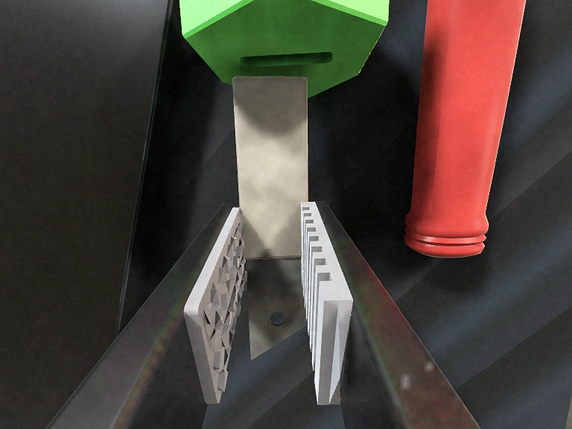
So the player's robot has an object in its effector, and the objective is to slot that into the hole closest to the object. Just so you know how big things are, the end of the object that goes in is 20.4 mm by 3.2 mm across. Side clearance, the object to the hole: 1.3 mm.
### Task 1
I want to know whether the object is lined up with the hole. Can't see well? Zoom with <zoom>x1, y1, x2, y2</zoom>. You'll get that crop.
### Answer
<zoom>90, 10, 410, 330</zoom>
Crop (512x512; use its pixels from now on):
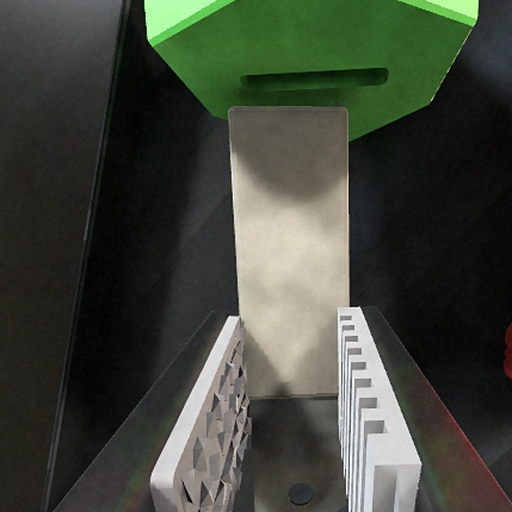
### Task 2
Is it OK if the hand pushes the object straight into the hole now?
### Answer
No. Roll the object 8° anticlockwise, as seen from its back end. Shift the object 3.9 mm to the right and 3.0 mm nearer to the camera. Then push it straight in.
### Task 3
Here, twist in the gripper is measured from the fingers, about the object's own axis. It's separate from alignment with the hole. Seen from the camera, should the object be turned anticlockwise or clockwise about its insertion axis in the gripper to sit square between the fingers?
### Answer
Anticlockwise
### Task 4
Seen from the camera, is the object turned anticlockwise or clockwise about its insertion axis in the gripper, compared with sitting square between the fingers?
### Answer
Clockwise
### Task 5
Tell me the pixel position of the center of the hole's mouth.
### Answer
(314, 80)
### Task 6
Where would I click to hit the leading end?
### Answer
(290, 99)
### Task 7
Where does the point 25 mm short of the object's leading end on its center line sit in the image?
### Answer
(291, 254)
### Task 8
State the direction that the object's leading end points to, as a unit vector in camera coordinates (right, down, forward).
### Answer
[0.00, -0.99, -0.17]
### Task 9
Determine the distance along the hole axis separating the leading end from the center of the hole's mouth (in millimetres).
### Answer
1.6 mm
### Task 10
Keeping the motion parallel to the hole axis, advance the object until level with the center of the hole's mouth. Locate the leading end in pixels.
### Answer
(290, 89)
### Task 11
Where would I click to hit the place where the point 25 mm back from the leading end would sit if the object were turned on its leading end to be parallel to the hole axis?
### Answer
(294, 254)
